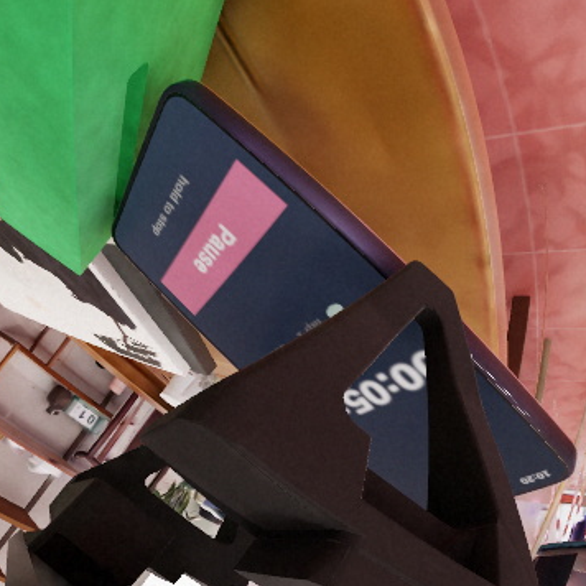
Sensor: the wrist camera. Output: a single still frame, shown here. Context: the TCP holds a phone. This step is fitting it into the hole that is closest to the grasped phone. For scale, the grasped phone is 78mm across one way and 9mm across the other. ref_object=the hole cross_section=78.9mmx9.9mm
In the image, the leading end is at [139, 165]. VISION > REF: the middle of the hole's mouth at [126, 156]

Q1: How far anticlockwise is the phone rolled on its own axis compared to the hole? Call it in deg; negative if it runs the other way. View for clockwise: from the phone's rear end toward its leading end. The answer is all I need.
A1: -13
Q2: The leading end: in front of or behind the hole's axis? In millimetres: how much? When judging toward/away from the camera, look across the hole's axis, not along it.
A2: Behind, 2.6 mm
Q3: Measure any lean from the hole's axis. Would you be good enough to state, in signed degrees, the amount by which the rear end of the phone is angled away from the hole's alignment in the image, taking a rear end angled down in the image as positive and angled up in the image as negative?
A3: +12°
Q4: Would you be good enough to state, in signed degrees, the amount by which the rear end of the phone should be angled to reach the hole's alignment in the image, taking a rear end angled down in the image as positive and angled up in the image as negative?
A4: -12°
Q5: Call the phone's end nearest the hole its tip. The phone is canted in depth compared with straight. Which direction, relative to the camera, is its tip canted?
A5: Away from the camera
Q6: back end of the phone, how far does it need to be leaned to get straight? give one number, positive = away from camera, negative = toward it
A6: +8°
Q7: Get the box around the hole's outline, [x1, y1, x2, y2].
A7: [113, 62, 147, 221]
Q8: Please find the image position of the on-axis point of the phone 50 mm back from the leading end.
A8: [252, 275]
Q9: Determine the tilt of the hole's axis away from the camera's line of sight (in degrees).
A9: 74°
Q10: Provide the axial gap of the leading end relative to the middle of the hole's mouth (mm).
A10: 4.2 mm
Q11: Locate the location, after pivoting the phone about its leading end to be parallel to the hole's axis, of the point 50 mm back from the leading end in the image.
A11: [272, 247]
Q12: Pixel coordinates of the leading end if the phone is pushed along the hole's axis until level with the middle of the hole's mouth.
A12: [128, 158]
